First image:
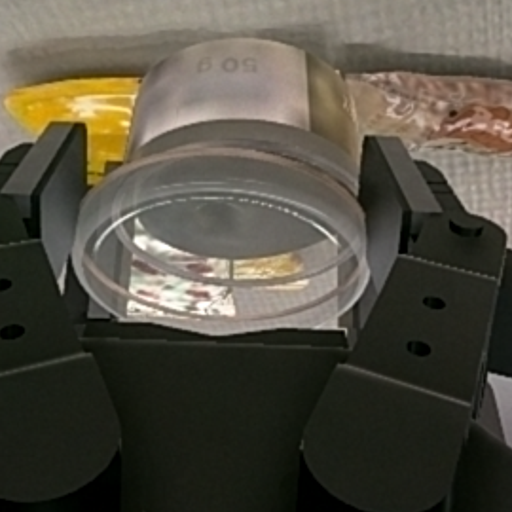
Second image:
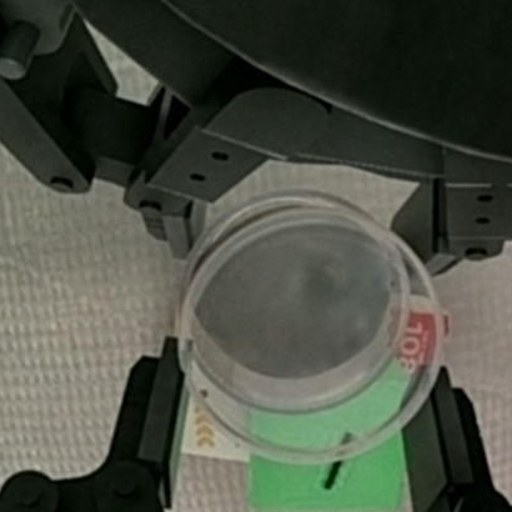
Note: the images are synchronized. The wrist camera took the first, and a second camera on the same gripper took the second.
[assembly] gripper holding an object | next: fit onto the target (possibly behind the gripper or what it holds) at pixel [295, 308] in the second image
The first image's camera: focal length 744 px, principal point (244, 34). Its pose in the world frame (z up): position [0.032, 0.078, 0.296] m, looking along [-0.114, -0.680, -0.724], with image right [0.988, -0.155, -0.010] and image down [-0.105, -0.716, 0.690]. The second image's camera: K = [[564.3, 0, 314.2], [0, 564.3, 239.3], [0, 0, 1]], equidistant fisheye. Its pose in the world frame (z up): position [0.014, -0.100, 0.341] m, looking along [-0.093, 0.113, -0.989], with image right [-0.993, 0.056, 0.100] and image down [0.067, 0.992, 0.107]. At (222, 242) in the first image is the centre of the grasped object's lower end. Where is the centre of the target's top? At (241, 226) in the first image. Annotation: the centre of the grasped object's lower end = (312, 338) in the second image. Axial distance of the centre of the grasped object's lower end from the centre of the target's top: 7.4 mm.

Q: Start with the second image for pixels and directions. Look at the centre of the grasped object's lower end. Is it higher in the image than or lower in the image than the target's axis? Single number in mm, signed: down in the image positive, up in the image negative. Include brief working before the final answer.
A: Leading end at (312, 338), target at (295, 308)
Gap along the axis ≈ 7.4 mm
Pushed straight on, it lands at (309, 330)
Its miss has a component of 22.9 px down in the image
Scale that way ≈ 3.87 px/mm
Offset = 22.9 / 3.87 = 5.9 mm
So: 5.9
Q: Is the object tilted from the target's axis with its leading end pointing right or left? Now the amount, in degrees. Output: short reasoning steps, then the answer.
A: Leading end at (312, 338)
10 mm back along its center line: (317, 353)
If it were straight, that would be at (316, 351)
The difference has a component of 0.8 px right
At about 4.5 px/mm, that's 0.8 / 4.5 = 0.2 mm
Its back end leans asin(0.2 / 10) = 1° that way, so its leading end points left
So: 1° left
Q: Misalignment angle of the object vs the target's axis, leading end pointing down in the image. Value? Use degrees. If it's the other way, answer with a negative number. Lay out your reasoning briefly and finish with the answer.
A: Leading end at (312, 338)
10 mm back along its center line: (317, 353)
If it were straight, that would be at (316, 351)
The difference has a component of 2.0 px down in the image
At about 4.29 px/mm, that's 2.0 / 4.29 = 0.5 mm
Its back end leans asin(0.5 / 10) = 3° that way, so its leading end points up in the image
So: -3
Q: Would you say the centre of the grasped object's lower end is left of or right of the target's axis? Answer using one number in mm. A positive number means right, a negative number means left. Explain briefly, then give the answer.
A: Leading end at (312, 338), target at (295, 308)
Gap along the axis ≈ 7.4 mm
Pushed straight on, it lands at (309, 330)
Its miss has a component of 13.4 px right
Scale that way ≈ 4.0 px/mm
Offset = 13.4 / 4.0 = 3.4 mm
So: 3.4
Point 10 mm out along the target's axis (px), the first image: (240, 267)
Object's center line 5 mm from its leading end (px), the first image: (221, 263)
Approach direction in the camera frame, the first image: [0.01, -0.69, 0.72]
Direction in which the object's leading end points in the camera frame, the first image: [0.03, -0.66, 0.75]
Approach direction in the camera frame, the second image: [-0.10, -0.11, 0.99]
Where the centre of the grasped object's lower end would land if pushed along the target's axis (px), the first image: (223, 212)
